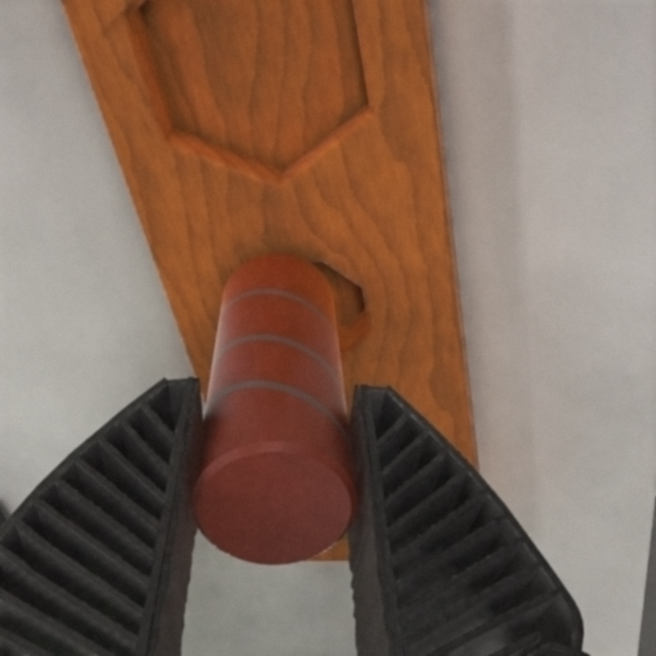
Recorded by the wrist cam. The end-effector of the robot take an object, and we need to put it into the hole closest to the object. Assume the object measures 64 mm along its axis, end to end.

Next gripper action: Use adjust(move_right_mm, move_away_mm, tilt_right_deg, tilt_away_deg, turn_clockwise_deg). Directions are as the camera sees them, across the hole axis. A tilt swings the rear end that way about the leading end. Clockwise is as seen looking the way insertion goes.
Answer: adjust(7.6, 3.7, -9, 8, 0)
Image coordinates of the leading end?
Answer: (278, 301)
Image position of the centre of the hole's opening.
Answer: (310, 314)
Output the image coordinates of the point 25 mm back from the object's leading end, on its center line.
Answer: (277, 363)
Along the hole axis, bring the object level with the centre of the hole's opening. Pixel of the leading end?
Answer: (282, 291)
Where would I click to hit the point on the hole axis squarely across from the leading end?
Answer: (306, 325)
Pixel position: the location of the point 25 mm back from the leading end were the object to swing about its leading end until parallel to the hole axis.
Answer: (252, 371)
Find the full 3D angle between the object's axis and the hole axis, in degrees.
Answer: 12
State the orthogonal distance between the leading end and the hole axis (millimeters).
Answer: 8.5
